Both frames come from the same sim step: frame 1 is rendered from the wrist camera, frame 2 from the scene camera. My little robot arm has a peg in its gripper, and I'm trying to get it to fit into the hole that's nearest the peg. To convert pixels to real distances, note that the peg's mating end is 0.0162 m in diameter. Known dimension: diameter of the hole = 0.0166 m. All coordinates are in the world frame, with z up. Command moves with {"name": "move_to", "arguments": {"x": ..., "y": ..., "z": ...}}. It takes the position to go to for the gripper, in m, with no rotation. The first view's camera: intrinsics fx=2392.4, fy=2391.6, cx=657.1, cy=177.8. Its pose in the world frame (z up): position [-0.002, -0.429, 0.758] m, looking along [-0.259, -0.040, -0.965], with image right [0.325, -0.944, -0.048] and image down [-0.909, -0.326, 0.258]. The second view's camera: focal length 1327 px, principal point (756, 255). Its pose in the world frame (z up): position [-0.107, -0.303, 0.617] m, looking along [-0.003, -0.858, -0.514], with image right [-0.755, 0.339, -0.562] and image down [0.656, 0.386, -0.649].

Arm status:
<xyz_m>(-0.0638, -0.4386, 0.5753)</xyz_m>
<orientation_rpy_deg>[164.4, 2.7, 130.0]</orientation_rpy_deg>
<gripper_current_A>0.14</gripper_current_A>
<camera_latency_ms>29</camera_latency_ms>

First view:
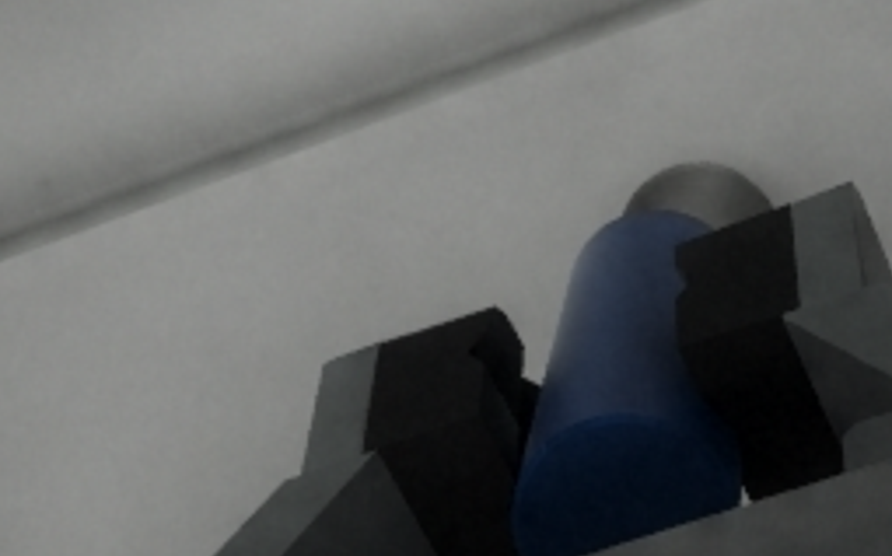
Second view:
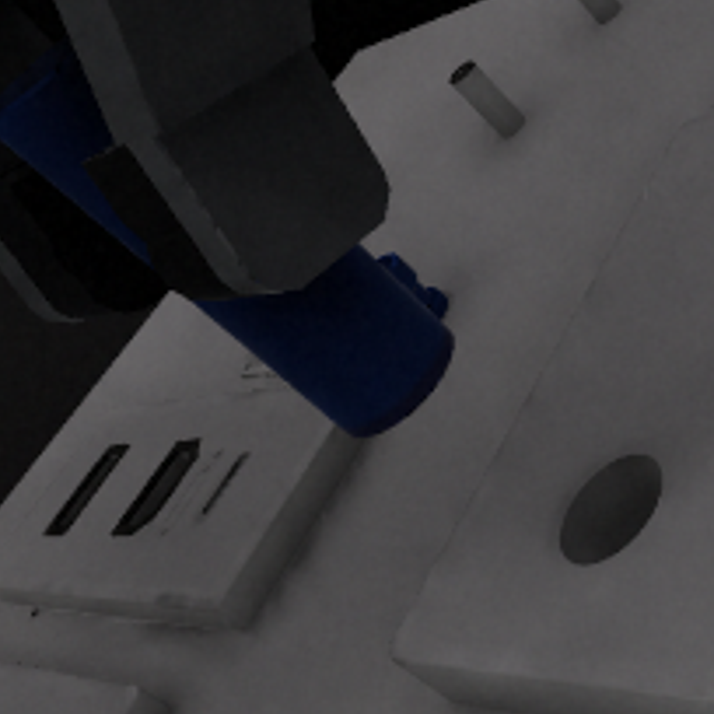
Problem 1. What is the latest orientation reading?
[164.4, 2.7, 130.0]

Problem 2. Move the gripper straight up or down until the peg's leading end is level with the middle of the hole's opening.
{"name": "move_to", "arguments": {"x": -0.0638, "y": -0.4386, "z": 0.5403}}
